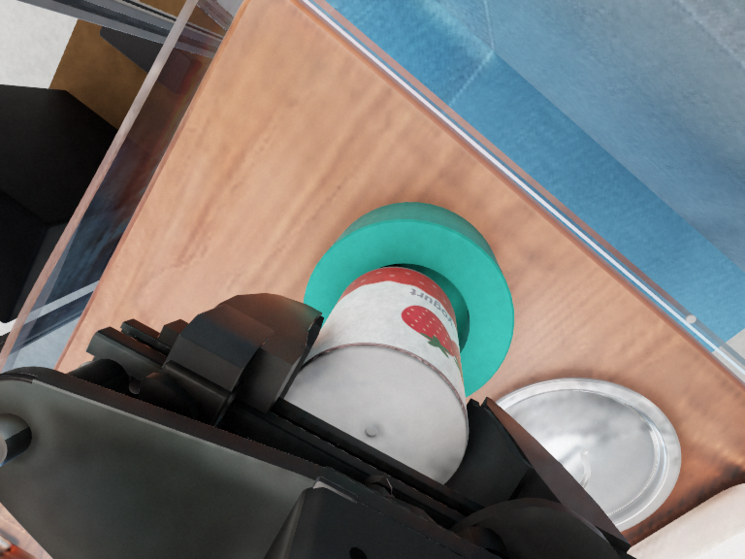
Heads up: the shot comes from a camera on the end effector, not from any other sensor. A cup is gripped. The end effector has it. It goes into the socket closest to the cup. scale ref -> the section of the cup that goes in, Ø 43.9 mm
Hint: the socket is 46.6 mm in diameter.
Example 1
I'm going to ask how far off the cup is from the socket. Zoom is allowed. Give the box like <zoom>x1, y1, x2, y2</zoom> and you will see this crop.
<zoom>180, 190, 520, 530</zoom>
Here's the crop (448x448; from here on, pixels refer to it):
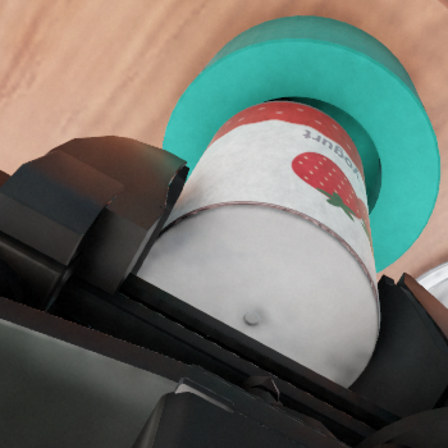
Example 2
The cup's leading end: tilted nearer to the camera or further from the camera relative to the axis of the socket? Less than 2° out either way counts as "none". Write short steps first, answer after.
If it were straight, the cup would be seen about 26° from end-on
It's seen about 26° from end-on
Its rear end leans 26 - 26 = 0°
Answer: none
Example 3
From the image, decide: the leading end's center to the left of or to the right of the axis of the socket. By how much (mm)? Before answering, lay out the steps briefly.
Leading end at (283, 174), socket at (296, 176)
Gap along the axis ≈ 0.5 mm
Pushed straight in, it lands at (283, 173)
Its miss has a component of 13.2 px to the left
Scale that way ≈ 3.61 px/mm
Offset = 13.2 / 3.61 = 3.7 mm
Answer: 3.7 mm left
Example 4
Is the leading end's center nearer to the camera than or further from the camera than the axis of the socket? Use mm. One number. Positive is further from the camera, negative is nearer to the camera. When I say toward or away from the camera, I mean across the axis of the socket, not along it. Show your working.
Leading end at (283, 174), socket at (296, 176)
Gap along the axis ≈ 0.5 mm
Pushed straight in, it lands at (283, 173)
Its miss has a component of 0.1 px nearer to the camera
Scale that way ≈ 3.24 px/mm
Offset = 0.1 / 3.24 = 0.0 mm
Answer: 0.0
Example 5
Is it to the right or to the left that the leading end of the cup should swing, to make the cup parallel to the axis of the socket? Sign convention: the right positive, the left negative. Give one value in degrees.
0
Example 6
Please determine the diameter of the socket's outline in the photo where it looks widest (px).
168
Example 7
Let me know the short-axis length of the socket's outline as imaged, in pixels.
150
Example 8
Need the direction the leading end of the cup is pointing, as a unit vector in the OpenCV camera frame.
[0.14, -0.33, 0.93]
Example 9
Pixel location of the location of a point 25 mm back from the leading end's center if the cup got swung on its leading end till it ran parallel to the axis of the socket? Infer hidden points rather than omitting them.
(273, 221)
